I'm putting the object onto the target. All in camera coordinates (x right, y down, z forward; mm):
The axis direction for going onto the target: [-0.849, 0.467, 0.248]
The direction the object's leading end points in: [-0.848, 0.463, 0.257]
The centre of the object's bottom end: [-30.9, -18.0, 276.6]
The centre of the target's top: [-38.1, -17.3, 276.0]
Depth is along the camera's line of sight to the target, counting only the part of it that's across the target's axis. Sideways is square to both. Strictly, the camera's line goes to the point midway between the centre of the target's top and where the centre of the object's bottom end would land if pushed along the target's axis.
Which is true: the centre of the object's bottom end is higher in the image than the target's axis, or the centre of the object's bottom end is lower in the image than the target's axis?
lower

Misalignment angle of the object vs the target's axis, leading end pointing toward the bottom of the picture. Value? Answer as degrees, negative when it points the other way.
0

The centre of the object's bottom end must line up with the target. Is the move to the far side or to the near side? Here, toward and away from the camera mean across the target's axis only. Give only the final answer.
near side
